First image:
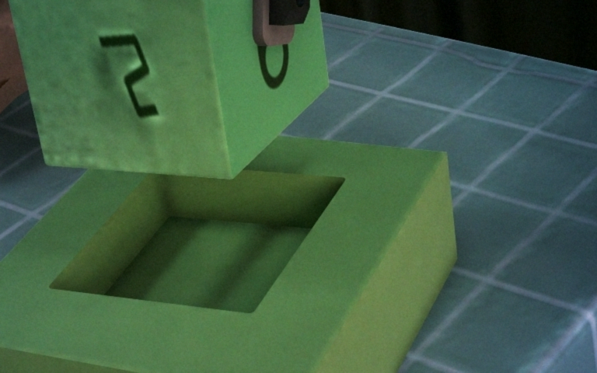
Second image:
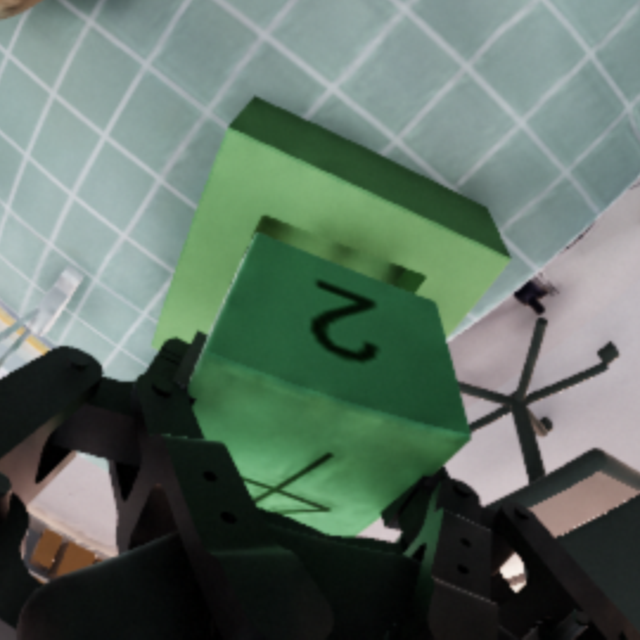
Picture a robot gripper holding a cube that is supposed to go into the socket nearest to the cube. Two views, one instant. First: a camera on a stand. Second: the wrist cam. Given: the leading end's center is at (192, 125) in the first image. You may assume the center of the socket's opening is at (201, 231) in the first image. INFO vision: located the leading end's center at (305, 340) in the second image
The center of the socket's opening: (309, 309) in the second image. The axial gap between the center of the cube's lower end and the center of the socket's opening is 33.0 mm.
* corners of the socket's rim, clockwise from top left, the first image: (162, 157), (346, 178), (249, 319), (47, 287)
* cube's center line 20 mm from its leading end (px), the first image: (182, 69)
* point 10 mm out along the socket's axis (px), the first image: (196, 206)
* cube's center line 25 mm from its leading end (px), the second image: (298, 386)
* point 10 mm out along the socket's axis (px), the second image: (306, 324)
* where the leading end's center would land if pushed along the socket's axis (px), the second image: (314, 286)
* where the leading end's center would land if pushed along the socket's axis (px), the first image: (209, 208)
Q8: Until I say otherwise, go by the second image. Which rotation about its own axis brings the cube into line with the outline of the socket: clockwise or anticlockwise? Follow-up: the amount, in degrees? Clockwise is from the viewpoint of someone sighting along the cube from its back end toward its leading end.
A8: 0.9° anticlockwise
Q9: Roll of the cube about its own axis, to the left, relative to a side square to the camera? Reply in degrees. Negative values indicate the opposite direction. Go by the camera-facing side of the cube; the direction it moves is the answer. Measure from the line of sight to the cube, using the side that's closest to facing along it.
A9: -19.0
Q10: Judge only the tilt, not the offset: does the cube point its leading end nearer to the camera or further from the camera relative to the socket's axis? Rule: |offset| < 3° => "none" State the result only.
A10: further
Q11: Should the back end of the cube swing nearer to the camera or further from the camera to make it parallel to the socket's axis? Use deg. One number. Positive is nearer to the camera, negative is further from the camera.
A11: -6.2
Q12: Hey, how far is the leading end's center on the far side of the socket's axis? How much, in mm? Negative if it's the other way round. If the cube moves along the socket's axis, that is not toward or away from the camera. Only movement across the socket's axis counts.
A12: -13.5
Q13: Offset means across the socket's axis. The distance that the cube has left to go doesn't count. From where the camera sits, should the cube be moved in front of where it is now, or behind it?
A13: behind
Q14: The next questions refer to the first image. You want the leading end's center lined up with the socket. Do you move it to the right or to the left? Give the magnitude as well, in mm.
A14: 4.1 mm left
